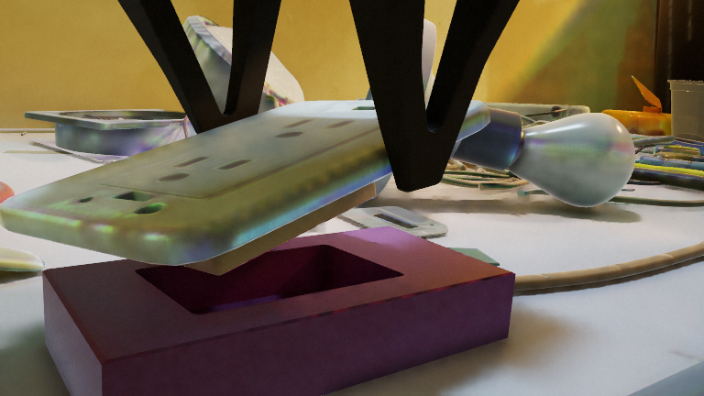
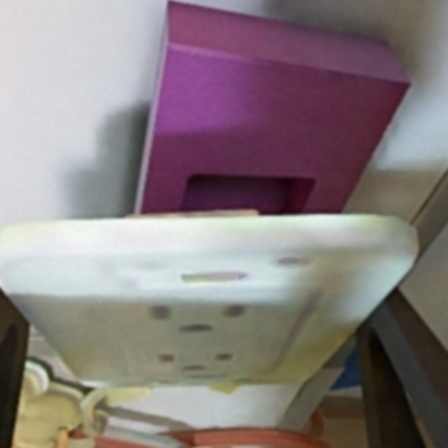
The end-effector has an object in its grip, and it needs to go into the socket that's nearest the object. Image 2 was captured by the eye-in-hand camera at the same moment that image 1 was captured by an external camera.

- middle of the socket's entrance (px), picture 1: (273, 272)
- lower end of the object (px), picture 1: (267, 226)
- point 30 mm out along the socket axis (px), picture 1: (277, 164)
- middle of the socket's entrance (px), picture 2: (227, 248)
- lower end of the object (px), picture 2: (191, 261)
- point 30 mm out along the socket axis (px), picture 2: (236, 334)
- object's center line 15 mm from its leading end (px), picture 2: (189, 311)
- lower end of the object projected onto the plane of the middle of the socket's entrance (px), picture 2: (190, 235)
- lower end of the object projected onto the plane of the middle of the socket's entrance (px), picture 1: (266, 257)
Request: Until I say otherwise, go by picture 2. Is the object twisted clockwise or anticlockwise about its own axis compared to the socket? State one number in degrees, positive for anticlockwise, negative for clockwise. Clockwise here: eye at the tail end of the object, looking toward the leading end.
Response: 11
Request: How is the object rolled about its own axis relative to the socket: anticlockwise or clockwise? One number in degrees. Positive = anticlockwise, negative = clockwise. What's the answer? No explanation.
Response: 11
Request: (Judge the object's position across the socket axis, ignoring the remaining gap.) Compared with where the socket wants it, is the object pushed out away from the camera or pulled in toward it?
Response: Pulled in
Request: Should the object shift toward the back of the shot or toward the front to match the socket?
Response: Toward the back
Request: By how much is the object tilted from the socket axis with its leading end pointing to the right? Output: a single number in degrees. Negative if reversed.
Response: 5
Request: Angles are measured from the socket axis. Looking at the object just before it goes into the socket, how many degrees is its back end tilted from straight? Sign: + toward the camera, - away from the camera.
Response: -14°
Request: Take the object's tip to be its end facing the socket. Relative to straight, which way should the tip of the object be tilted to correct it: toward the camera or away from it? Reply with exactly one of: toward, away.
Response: away
